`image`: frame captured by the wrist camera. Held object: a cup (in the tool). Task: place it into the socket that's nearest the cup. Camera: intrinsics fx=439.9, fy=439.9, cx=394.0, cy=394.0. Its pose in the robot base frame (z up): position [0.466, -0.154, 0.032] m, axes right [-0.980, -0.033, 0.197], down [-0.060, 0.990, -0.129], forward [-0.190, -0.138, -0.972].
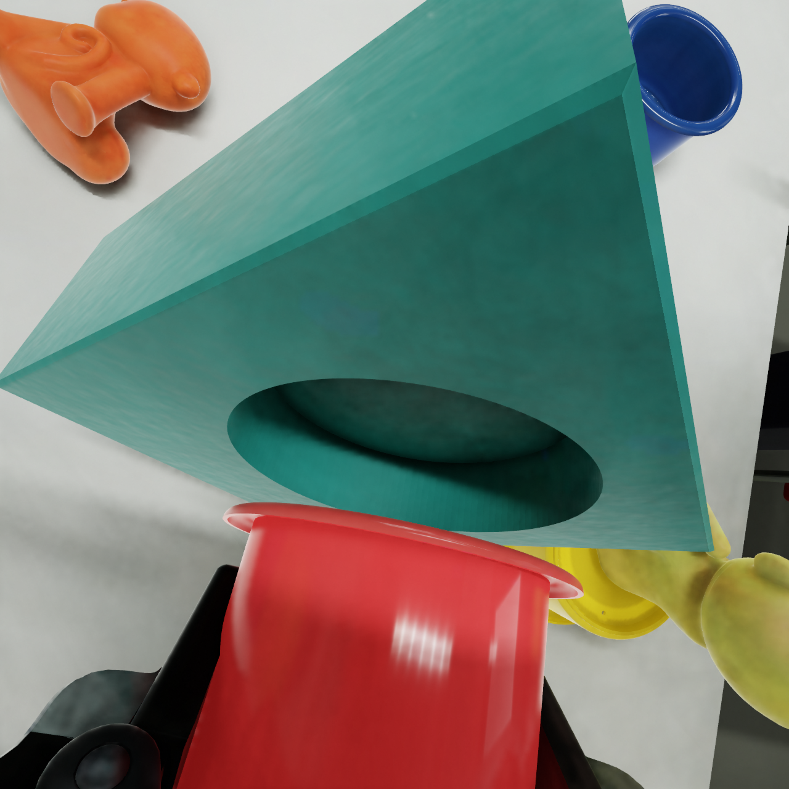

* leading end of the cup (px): (399, 547)
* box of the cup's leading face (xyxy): [230, 496, 581, 585]
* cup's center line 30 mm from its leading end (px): (366, 721)
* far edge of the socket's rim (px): (399, 524)
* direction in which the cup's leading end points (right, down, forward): [0.20, -0.88, 0.43]
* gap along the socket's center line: 12.5 mm
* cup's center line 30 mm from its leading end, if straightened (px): (370, 725)
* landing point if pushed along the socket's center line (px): (408, 490)
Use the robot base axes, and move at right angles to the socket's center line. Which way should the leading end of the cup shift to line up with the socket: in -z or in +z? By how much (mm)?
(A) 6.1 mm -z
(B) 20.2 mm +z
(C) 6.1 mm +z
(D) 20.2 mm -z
C
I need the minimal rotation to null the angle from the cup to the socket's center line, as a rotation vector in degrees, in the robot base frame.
[5, -1, 0]
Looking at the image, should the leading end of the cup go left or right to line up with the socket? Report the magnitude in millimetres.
left, 0.9 mm
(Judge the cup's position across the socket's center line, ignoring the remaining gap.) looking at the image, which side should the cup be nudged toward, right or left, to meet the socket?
left
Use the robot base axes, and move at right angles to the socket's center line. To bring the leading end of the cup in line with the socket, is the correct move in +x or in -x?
+x
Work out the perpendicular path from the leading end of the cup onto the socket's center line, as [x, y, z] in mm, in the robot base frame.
[2.0, -2.8, 6.1]
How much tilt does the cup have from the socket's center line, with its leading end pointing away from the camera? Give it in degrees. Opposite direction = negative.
-5
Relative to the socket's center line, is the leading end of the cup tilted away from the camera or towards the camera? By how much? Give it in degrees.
towards, 5 deg
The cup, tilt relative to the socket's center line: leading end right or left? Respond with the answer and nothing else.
right
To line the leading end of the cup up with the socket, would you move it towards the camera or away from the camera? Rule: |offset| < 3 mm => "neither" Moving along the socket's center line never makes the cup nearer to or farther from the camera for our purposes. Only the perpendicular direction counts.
towards
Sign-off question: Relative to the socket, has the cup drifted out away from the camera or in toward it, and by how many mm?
Out away from the camera, 7.0 mm
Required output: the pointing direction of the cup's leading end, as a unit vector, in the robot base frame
[-0.22, -0.94, -0.26]
